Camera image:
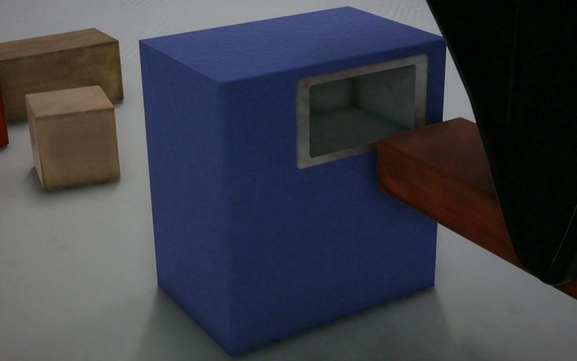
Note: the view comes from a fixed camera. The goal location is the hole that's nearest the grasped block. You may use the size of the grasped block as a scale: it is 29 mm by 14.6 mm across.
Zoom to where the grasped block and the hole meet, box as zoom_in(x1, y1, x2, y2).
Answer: zoom_in(297, 0, 577, 280)
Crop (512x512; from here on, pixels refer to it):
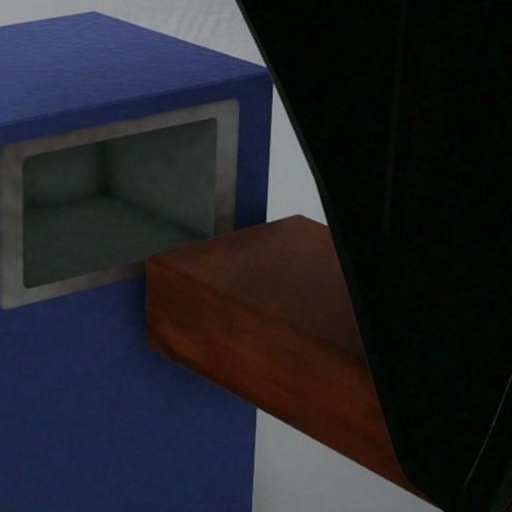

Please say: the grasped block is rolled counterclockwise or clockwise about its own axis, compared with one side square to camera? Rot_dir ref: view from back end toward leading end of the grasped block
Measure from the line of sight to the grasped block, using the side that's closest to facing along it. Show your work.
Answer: Across its leading end, its midline runs from (221, 323) to (223, 232)
Square to the camera, that would run from (200, 323) to (244, 233)
So it's rolled about 33° counterclockwise
Answer: counterclockwise

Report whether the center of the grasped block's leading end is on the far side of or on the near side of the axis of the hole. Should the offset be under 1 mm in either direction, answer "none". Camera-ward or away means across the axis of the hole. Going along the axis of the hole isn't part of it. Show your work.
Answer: Leading end at (222, 278), hole at (122, 202)
Gap along the axis ≈ 5.7 mm
Pushed straight in, it lands at (198, 266)
Its miss has a component of 96.9 px to the far side
Scale that way ≈ 5.08 px/mm
Offset = 96.9 / 5.08 = 19.1 mm
Answer: far side

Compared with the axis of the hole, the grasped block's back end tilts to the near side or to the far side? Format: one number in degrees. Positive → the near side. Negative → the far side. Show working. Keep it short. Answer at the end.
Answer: If it were straight, the grasped block would be seen about 44° from end-on
It's seen about 45° from end-on
Its back end leans 45 - 44 = 1° to the far side, so its leading end points to the near side
Answer: -1

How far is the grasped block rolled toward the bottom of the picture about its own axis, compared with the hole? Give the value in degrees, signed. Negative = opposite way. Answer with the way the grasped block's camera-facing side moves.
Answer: +1

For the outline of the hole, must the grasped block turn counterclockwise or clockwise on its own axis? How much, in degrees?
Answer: 1° clockwise

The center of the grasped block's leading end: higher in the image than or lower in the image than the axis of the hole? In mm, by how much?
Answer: 3.8 mm lower

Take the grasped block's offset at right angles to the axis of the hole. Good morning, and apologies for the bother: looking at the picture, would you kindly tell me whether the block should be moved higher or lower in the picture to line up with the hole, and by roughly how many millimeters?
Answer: Higher, by 3.8 mm

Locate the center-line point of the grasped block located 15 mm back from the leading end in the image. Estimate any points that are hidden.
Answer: (290, 310)

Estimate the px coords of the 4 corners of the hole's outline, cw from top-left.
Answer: (22, 156), (217, 116), (213, 243), (23, 290)

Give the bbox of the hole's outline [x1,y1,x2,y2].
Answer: [22, 116, 217, 290]

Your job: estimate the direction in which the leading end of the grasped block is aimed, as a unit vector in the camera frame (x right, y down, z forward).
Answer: [-0.53, -0.33, 0.78]

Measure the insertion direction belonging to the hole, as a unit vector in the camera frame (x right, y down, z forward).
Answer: [-0.53, -0.33, 0.78]

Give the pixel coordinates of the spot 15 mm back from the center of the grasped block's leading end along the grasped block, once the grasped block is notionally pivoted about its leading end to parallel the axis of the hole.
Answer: (289, 311)
